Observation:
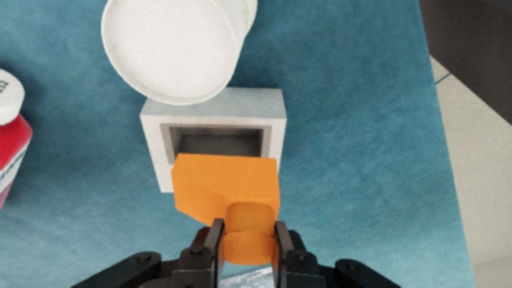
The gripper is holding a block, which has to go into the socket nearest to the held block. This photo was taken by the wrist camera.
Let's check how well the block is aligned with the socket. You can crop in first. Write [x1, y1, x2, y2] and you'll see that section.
[120, 50, 330, 260]
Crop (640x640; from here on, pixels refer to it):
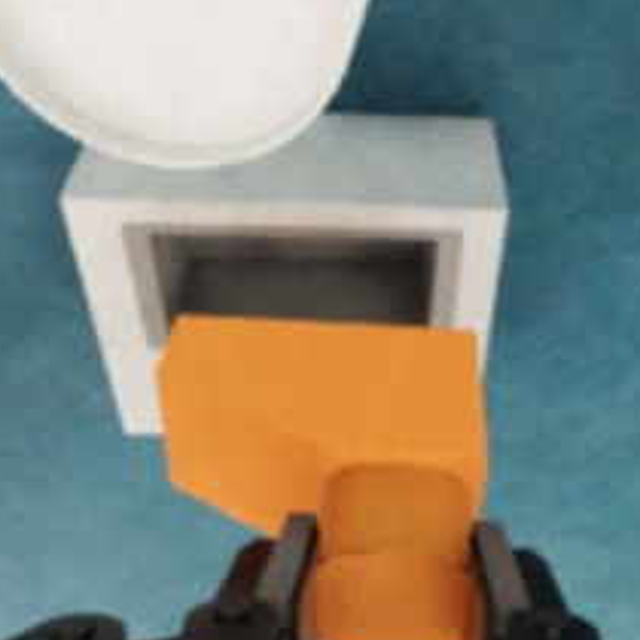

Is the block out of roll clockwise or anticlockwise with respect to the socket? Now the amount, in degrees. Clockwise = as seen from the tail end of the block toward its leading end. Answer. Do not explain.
Clockwise, 0.4 degrees

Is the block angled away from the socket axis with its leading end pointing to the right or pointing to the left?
Right

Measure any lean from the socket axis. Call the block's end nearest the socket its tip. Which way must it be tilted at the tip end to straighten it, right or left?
left

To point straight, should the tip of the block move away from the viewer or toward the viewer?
toward

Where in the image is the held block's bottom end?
(327, 379)

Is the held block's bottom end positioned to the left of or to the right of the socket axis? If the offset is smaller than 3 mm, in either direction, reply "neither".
Right

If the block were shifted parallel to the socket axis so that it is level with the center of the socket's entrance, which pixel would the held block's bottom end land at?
(333, 295)

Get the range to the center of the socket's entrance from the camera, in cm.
21.0 cm

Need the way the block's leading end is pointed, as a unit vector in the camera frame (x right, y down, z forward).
[0.01, -0.56, 0.83]

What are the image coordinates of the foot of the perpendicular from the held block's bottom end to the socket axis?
(288, 377)

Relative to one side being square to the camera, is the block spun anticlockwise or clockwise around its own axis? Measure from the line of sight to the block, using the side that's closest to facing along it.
Anticlockwise

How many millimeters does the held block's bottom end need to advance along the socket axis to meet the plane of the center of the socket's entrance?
28 mm

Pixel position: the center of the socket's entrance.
(297, 293)
